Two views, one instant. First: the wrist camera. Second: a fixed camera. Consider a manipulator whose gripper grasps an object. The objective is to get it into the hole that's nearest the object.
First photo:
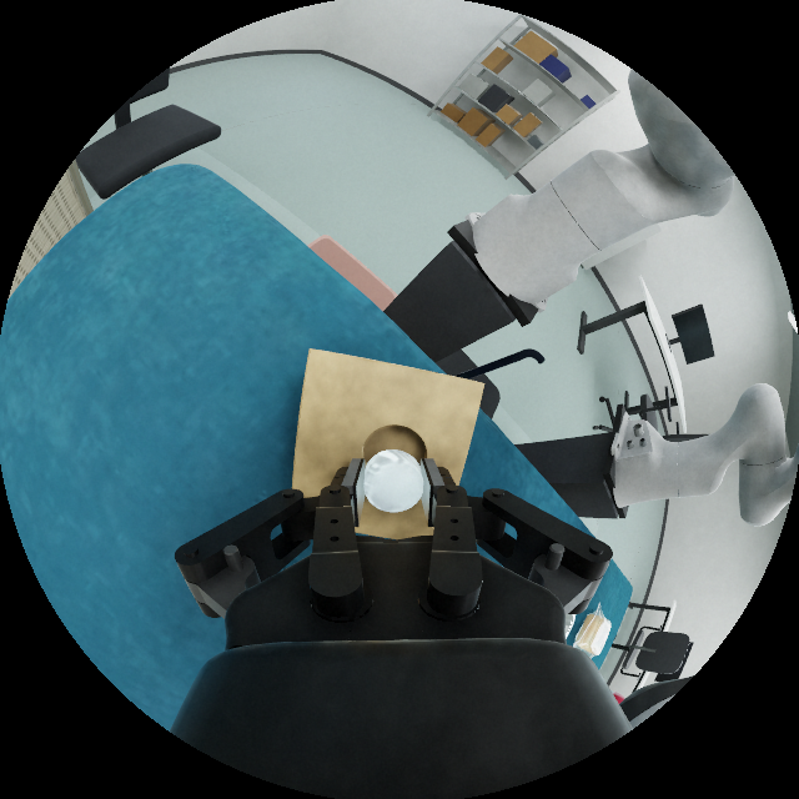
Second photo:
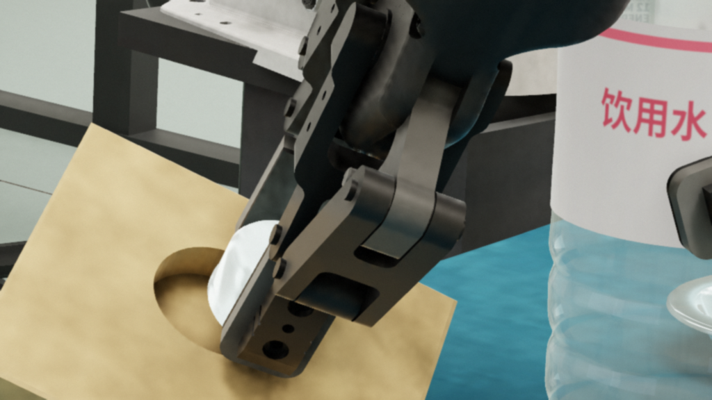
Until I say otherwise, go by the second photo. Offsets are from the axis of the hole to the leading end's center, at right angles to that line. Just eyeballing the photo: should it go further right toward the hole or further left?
It should go further left.
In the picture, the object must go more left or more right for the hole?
More left
